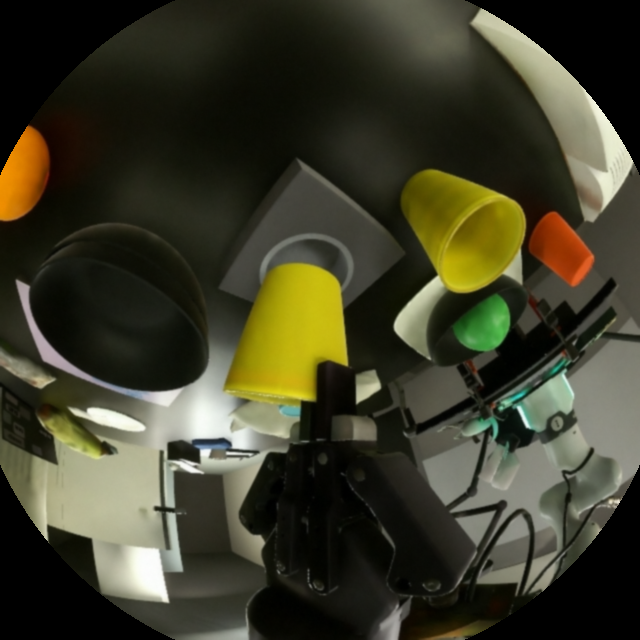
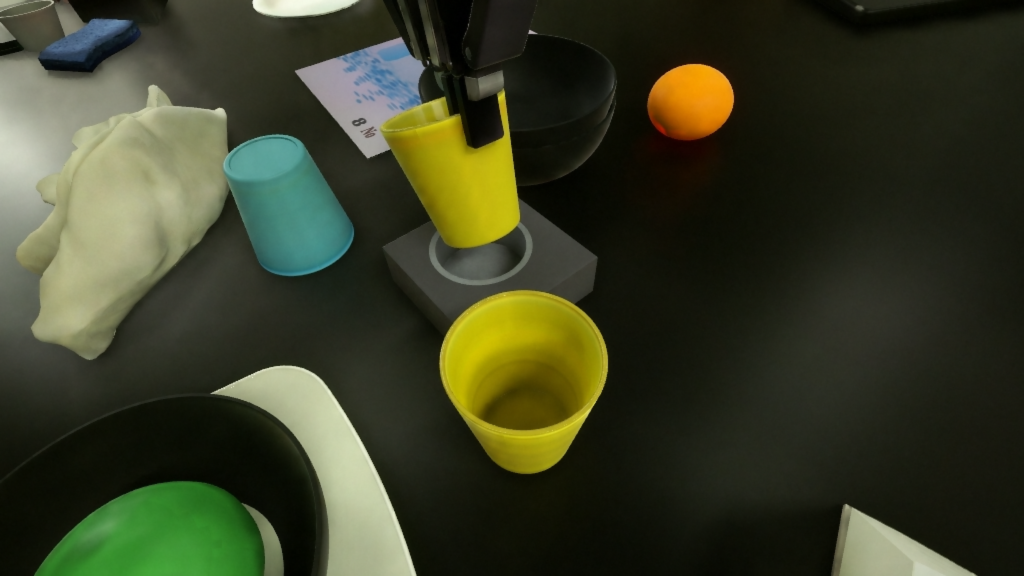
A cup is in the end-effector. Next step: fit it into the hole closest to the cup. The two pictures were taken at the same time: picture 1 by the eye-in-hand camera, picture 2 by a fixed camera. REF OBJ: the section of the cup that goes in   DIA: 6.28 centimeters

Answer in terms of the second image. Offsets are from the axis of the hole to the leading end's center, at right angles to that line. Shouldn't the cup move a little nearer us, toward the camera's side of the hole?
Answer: Yes
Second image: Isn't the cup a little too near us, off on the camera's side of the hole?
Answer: No
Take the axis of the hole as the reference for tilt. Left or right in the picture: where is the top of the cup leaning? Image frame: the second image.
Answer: Left
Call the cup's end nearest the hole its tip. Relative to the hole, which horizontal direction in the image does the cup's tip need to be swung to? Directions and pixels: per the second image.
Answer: Left
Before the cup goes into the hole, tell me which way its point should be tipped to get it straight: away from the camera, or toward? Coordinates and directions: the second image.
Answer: Away
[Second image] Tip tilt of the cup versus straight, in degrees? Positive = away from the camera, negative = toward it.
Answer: -20°
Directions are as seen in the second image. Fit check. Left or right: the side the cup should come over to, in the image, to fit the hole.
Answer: Left
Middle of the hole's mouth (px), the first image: [307, 275]
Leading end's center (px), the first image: [302, 284]
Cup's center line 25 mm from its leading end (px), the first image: [297, 316]
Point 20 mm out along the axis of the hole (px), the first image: [311, 293]
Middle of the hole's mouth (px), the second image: [480, 245]
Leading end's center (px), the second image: [482, 228]
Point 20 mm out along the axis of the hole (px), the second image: [478, 224]
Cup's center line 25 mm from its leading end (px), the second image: [470, 195]
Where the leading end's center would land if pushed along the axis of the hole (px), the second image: [483, 240]
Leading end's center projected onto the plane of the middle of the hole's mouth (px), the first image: [300, 275]
